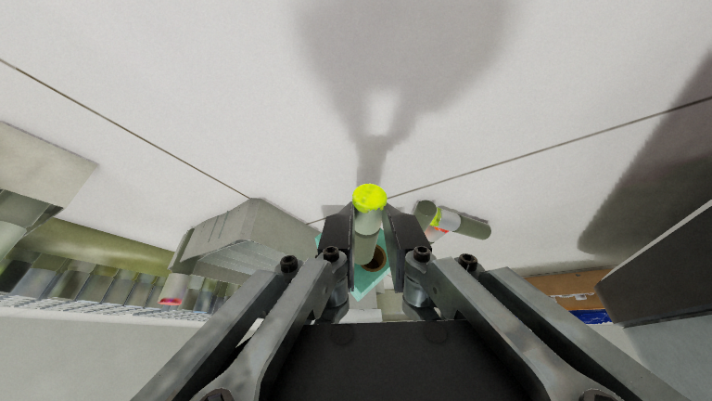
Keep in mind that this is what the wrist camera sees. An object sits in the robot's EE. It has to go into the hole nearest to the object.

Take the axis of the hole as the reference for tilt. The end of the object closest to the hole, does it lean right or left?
It leans right.
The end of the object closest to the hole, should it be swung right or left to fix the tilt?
It should be swung left.
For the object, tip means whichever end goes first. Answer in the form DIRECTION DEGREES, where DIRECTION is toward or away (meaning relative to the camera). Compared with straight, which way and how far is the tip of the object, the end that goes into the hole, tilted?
toward 4
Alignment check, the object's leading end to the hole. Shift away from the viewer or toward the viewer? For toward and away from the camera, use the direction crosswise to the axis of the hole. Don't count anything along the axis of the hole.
Away
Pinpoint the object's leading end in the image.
(361, 254)
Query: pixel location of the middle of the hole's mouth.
(372, 257)
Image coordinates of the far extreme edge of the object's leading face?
(364, 244)
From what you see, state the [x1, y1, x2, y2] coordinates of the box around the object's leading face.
[349, 243, 372, 265]
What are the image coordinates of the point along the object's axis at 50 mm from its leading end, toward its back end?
(365, 222)
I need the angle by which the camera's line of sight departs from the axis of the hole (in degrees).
20 degrees
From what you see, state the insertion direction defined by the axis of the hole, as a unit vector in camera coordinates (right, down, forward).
[-0.05, 0.55, 0.84]
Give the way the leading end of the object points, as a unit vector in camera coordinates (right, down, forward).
[-0.04, 0.61, 0.79]
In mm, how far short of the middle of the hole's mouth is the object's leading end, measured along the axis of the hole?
10.2 mm
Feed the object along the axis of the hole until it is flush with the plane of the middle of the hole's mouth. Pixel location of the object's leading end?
(360, 258)
